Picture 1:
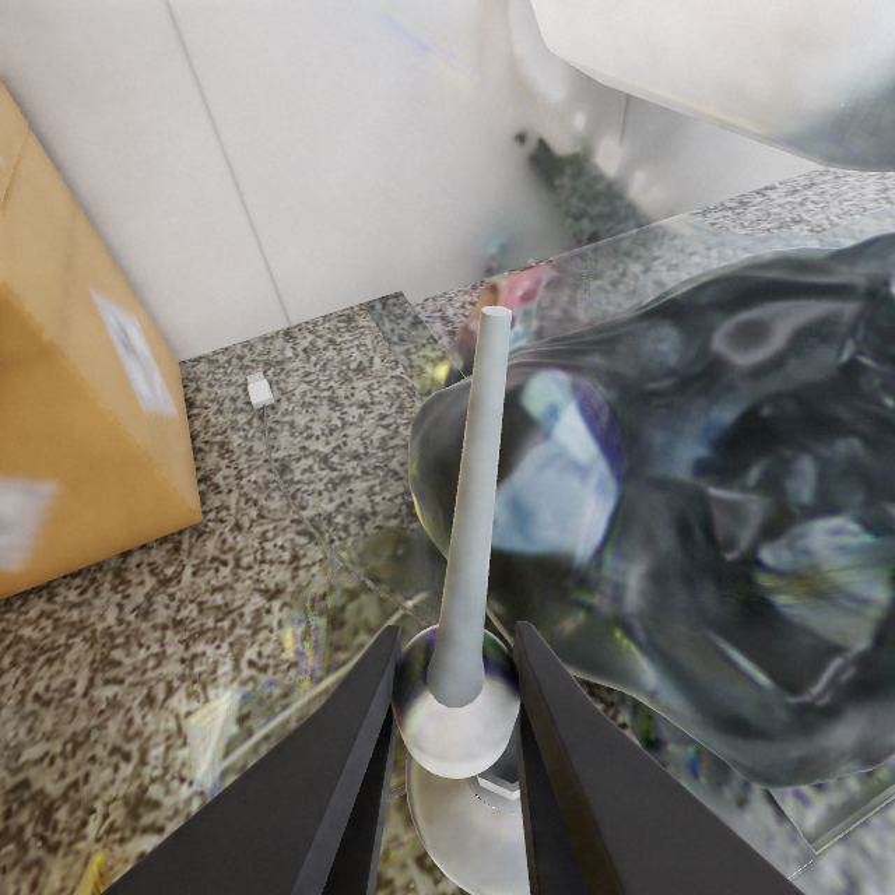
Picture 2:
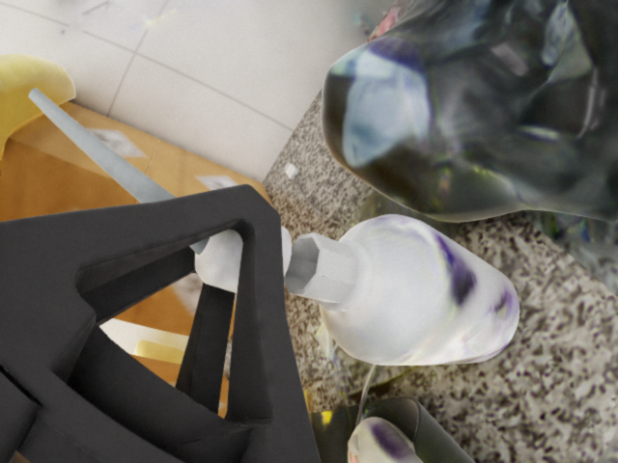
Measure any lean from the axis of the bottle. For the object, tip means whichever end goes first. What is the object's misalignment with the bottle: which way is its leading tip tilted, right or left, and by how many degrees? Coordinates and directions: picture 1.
Left, 3.9 degrees

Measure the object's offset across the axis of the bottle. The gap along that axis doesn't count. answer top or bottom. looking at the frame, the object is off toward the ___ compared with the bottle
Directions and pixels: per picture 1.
top

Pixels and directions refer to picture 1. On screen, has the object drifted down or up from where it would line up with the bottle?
Up

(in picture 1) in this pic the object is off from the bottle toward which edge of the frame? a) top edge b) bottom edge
a

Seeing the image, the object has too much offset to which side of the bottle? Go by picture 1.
The left

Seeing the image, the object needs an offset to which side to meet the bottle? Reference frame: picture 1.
The right

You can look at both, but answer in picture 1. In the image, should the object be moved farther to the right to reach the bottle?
Yes
